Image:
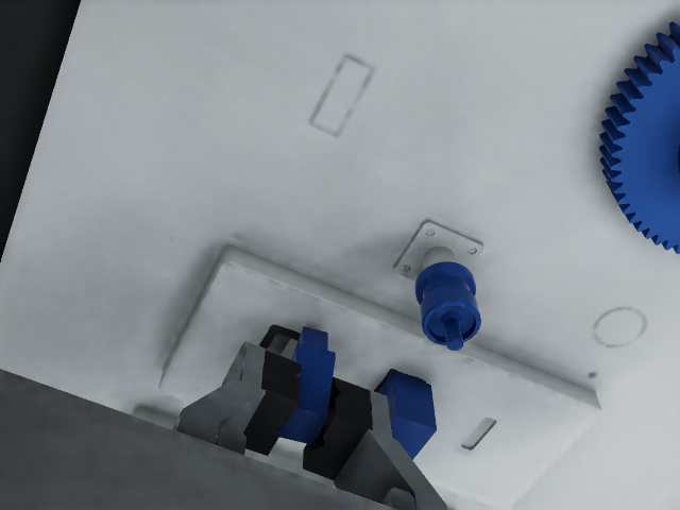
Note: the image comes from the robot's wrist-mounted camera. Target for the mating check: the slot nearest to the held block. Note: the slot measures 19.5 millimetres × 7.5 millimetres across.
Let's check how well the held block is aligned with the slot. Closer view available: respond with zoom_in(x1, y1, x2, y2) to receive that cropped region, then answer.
zoom_in(180, 240, 420, 480)
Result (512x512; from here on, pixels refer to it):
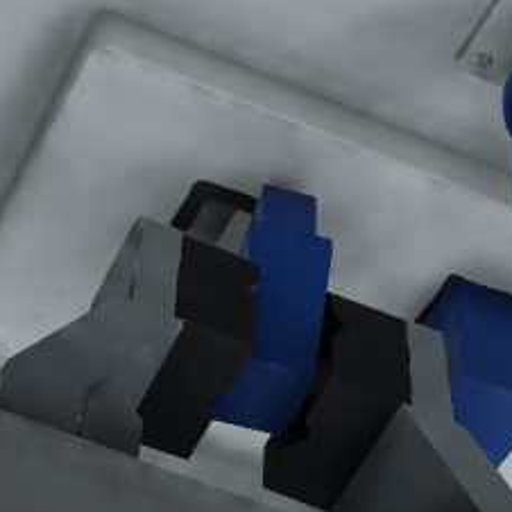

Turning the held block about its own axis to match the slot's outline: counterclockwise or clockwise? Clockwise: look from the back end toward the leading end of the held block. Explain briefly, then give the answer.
Across its leading end, its midline runs from (242, 243) to (293, 256)
Matched to the slot, that would run from (243, 240) to (292, 259)
So it's rolled about 9° counterclockwise
Final answer: Clockwise

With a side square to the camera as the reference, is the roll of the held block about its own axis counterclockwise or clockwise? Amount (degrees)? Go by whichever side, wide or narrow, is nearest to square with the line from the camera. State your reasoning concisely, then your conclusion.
Across its leading end, its midline runs from (242, 243) to (293, 256)
Square to the camera, that would run from (241, 248) to (295, 251)
So it's rolled about 15° clockwise
Final answer: 15 degrees clockwise

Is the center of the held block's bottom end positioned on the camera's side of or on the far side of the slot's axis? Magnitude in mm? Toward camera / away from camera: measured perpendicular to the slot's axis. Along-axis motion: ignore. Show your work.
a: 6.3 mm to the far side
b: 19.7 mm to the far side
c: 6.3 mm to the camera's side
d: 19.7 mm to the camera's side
Leading end at (268, 249), slot at (203, 260)
Gap along the axis ≈ 4.1 mm
Pushed straight in, it lands at (269, 227)
Its miss has a component of 37.4 px towards the camera
Scale that way ≈ 5.96 px/mm
Offset = 37.4 / 5.96 = 6.3 mm
Final answer: c

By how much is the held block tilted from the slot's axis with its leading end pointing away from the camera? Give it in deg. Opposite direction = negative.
6

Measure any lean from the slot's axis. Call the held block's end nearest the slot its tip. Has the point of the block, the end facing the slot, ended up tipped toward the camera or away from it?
Away from it

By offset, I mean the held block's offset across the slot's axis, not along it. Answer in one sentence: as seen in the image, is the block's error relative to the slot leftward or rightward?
Its error is rightward.

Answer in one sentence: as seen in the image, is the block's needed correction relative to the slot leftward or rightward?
Its needed correction is leftward.

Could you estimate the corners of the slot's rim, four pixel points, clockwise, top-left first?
(207, 197), (262, 218), (199, 319), (145, 300)

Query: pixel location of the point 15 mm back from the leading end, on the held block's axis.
(264, 328)

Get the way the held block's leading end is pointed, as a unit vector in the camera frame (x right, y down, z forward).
[-0.01, -0.48, 0.87]

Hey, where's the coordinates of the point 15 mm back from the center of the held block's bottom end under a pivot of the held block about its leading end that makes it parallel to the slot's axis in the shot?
(262, 337)
